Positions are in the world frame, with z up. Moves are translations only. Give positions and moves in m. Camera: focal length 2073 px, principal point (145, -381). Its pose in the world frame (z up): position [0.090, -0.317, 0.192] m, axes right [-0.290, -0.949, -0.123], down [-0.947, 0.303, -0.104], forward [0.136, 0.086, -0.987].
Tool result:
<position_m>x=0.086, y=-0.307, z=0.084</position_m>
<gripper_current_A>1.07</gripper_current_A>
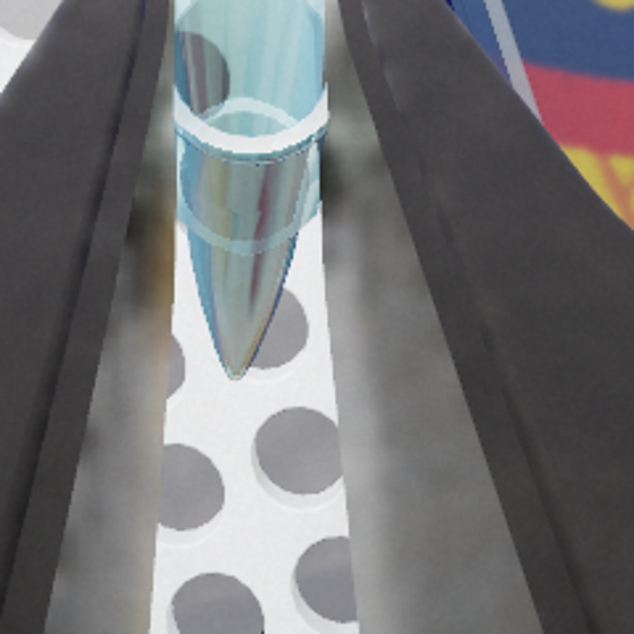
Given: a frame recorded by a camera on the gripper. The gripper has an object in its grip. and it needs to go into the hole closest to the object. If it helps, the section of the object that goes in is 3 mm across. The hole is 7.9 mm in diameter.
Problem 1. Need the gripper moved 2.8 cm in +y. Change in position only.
x=0.000, y=0.028, z=0.000
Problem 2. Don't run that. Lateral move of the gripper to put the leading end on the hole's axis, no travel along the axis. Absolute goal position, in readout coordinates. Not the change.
x=0.086, y=-0.309, z=0.084
